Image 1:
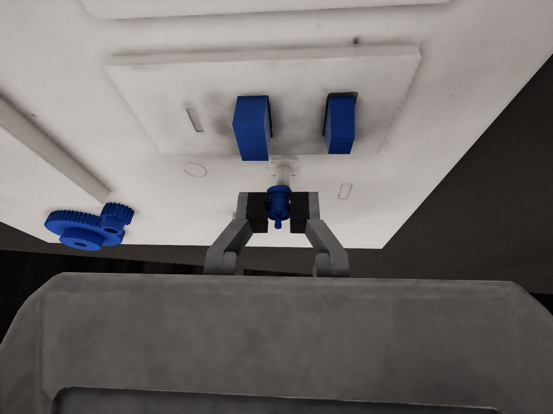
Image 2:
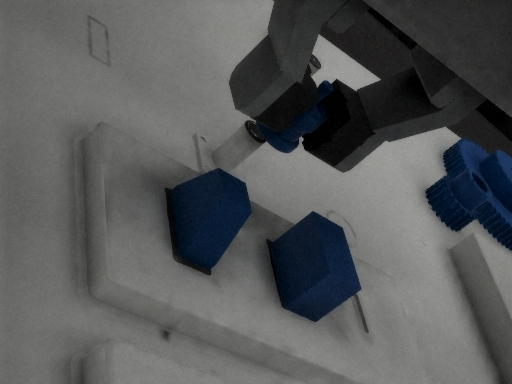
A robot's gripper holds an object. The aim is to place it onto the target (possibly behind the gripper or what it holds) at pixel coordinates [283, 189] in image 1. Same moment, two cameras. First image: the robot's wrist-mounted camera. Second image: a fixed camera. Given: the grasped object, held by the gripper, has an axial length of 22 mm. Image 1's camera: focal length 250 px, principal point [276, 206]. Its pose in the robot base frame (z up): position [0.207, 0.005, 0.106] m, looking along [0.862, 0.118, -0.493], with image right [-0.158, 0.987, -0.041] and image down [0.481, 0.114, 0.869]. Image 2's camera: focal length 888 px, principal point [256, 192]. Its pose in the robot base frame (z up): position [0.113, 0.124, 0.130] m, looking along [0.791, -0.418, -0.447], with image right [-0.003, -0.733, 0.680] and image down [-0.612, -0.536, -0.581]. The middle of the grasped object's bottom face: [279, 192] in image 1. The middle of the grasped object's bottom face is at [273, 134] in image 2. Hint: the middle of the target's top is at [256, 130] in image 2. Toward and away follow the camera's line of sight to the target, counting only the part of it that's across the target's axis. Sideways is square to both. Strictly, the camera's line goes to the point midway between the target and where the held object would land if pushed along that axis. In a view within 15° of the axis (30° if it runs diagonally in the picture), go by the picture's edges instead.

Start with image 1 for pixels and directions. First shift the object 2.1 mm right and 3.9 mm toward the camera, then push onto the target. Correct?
Not yet. That move goes the wrong way. Shift the object 2.1 mm right and 3.9 mm away from the camera. Then push it straight on.
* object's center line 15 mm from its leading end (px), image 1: [278, 215]
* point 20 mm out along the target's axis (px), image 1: [281, 220]
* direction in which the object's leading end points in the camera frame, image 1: [0.03, -0.87, 0.50]
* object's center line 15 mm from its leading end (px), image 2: [310, 101]
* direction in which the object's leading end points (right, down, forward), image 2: [-0.68, 0.58, 0.46]
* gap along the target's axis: 4.2 mm
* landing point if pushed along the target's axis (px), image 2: [263, 142]
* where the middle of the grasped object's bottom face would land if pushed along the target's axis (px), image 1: [279, 185]
